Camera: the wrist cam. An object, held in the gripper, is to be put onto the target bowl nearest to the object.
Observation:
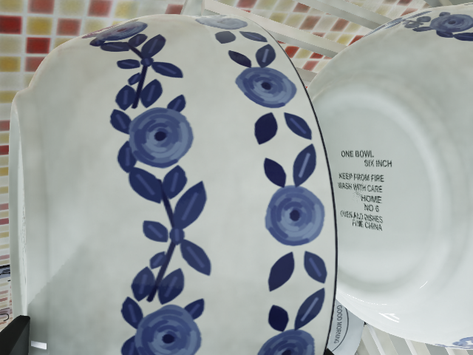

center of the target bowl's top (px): [352, 194]
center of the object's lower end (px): [208, 221]
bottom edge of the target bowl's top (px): [376, 308]
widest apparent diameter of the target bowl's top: 232 px
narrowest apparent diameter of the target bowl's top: 168 px
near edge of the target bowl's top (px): [452, 175]
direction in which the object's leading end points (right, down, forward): [0.88, -0.02, 0.48]
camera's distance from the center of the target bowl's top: 19.2 cm
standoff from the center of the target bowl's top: 51.8 mm
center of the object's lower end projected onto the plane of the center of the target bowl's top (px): [310, 201]
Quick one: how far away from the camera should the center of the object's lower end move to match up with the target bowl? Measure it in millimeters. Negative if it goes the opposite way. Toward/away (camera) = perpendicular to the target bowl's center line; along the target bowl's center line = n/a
-26.3
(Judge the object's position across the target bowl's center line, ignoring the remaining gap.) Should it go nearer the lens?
Yes
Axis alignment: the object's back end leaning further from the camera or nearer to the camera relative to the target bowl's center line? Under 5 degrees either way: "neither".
neither
